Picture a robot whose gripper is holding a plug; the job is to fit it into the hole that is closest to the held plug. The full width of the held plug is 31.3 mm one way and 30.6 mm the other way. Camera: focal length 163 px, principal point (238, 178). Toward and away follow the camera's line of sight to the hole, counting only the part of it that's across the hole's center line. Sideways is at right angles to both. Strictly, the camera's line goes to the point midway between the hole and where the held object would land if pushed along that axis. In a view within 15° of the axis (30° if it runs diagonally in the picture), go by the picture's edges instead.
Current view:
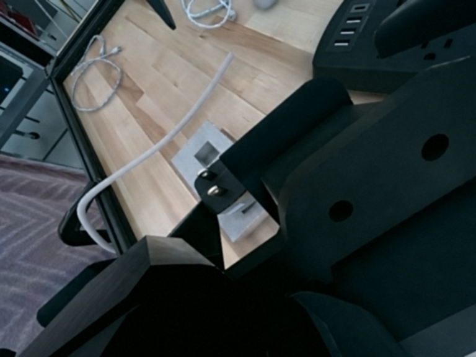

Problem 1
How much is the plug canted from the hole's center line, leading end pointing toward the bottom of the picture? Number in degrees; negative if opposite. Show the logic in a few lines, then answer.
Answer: Leading end at (238, 191)
50 mm back along its center line: (209, 182)
If it were straight, that would be at (207, 177)
The difference has a component of 3.1 px toward the bottom of the picture
At about 1.76 px/mm, that's 3.1 / 1.76 = 1.8 mm
Its rear end leans asin(1.8 / 50) = 2° that way, so its leading end points toward the top of the picture
Answer: -2

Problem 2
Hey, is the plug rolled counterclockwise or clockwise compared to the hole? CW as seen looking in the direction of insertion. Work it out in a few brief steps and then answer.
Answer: Across its leading end, its midline runs from (224, 202) to (252, 179)
Matched to the hole, that would run from (226, 204) to (251, 178)
So it's rolled about 8° clockwise
Answer: clockwise

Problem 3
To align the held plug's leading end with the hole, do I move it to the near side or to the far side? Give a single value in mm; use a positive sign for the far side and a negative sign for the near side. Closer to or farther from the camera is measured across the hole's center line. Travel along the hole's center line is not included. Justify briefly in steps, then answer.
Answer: Leading end at (238, 191), hole at (241, 192)
Gap along the axis ≈ 13.0 mm
Pushed straight in, it lands at (243, 193)
Its miss has a component of 2.2 px to the near side
Scale that way ≈ 1.01 px/mm
Offset = 2.2 / 1.01 = 2.2 mm
Answer: 2.2

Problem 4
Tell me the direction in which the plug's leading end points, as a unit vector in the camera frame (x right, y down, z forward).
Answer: [0.33, 0.18, 0.93]

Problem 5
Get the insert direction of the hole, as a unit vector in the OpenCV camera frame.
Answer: [0.36, 0.23, 0.91]

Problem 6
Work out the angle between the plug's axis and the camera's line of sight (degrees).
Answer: 20

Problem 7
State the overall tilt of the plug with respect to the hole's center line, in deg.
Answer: 3
